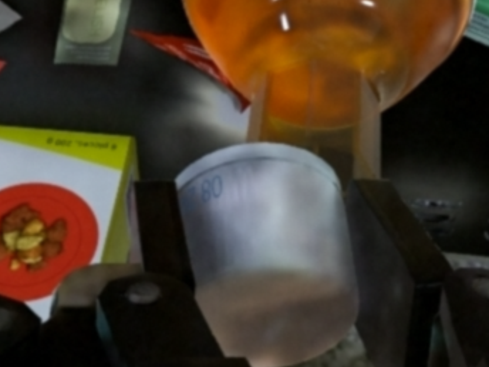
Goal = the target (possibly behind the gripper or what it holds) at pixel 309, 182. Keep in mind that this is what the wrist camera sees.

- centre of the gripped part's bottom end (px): (253, 203)
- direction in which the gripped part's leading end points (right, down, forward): [-0.03, -0.68, 0.74]
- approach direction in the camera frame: [0.14, -0.69, 0.71]

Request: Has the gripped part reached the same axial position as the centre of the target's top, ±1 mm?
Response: no
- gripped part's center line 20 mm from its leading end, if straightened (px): (243, 300)
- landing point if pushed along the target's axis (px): (258, 151)

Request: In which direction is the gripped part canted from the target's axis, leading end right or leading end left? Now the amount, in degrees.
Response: left, 10 degrees

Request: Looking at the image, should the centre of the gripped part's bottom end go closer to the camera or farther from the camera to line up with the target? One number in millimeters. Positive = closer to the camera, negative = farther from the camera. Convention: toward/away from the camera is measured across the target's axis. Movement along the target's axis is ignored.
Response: -8
